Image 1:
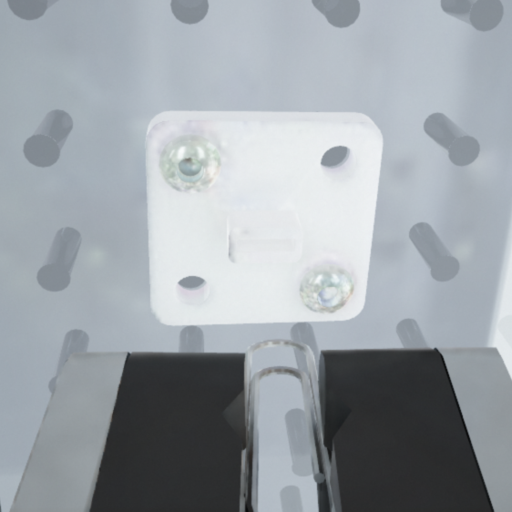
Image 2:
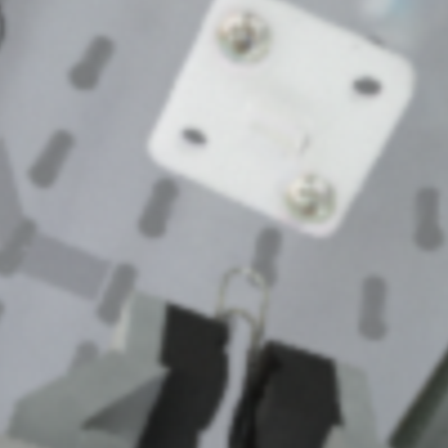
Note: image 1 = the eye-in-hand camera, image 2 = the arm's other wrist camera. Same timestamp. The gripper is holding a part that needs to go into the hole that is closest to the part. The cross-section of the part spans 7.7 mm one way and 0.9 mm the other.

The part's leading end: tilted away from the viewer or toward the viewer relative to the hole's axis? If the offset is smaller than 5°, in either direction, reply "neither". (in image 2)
Toward

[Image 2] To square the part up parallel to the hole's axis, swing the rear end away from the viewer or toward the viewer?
Toward

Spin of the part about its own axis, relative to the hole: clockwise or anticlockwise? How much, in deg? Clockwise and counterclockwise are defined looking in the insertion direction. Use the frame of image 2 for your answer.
Anticlockwise, 1.9°

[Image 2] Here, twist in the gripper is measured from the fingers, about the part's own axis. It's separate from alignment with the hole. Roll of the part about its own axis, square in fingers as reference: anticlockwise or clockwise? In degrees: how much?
0.0°

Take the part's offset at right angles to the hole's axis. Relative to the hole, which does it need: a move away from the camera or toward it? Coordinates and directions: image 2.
toward

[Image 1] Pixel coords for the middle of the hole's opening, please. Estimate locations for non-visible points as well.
(265, 245)

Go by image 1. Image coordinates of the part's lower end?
(277, 341)

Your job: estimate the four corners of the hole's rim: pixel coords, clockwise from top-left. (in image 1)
(237, 240), (295, 239), (294, 250), (236, 252)

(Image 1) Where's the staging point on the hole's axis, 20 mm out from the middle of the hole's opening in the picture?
(280, 316)

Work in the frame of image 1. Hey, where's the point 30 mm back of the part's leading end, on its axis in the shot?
(286, 498)

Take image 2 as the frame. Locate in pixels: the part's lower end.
(248, 269)

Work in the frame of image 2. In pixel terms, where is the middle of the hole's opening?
(274, 135)

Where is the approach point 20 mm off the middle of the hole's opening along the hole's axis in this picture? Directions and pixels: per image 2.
(260, 192)

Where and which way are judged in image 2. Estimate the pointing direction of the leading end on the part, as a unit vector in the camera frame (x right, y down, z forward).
[0.18, -0.61, 0.77]

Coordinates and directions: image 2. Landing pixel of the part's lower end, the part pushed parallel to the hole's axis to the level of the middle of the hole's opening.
(272, 164)

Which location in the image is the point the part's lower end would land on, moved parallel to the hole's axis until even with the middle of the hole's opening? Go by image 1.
(253, 215)

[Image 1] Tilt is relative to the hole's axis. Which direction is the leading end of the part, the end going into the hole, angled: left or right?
right

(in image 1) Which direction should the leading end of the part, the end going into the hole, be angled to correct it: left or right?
left

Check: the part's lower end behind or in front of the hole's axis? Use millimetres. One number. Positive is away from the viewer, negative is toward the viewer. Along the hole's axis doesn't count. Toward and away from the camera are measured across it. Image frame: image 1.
-6.1

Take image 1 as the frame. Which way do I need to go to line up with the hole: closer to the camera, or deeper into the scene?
Deeper into the scene.
